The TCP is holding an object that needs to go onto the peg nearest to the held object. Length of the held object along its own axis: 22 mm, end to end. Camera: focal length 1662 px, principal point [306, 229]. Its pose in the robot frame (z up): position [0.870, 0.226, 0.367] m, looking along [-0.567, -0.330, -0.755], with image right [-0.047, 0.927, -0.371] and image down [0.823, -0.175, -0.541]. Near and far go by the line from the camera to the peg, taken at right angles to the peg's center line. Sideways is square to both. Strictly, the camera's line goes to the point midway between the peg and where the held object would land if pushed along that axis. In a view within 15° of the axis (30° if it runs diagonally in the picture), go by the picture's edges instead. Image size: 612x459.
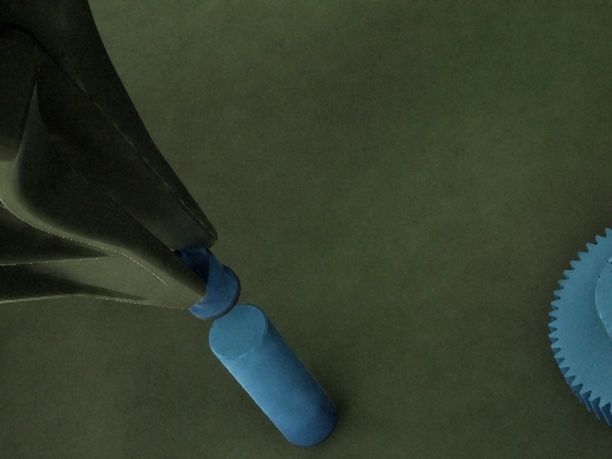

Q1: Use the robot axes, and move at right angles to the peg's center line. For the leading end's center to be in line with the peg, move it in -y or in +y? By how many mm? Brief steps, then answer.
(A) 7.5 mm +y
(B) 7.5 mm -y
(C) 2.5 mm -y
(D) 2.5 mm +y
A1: Move right ≈ -1.3 mm, along [-0.59, 0.81, 0.00]
Move away from the camera ≈ -6.1 mm, along [-0.81, -0.59, 0.00]
y: -1.3 × 0.81 + -6.1 × -0.59 = 2.5 mm
Answer: D
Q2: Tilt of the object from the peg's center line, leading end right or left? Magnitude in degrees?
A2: right, 4 deg
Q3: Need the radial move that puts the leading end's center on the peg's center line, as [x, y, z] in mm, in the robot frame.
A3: [5.7, 2.5, 0.0]
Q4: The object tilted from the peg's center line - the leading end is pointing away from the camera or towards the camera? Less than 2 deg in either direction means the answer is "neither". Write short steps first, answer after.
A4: If it were straight, the object would be seen about 41° from end-on
It's seen about 35° from end-on
Its rear end leans 41 - 35 = 6° towards the camera, so its leading end points away from the camera
Answer: away
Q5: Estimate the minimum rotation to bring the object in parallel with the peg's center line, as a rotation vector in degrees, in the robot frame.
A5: [0, -7, 0]
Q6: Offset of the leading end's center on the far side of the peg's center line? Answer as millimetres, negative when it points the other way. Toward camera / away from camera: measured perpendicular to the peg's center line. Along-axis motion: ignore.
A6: 6.1
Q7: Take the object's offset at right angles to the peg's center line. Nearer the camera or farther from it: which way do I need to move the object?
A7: Nearer the camera.
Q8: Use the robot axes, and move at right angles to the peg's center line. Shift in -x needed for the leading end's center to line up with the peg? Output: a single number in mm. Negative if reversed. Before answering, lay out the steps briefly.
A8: Move right ≈ -1.3 mm, along [-0.59, 0.81, 0.00]
Move away from the camera ≈ -6.1 mm, along [-0.81, -0.59, 0.00]
x: -1.3 × -0.59 + -6.1 × -0.81 = 5.7 mm
Answer: -5.7
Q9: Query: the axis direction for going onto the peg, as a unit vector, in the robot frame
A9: [0.00, 0.00, -1.00]
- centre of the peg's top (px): [237, 330]
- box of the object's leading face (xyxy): [188, 267, 241, 321]
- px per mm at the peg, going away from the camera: 3.1
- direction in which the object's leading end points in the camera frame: [0.37, 0.43, 0.82]
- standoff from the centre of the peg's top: 8.9 mm
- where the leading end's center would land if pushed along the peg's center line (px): [229, 312]
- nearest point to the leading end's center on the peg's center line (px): [222, 312]
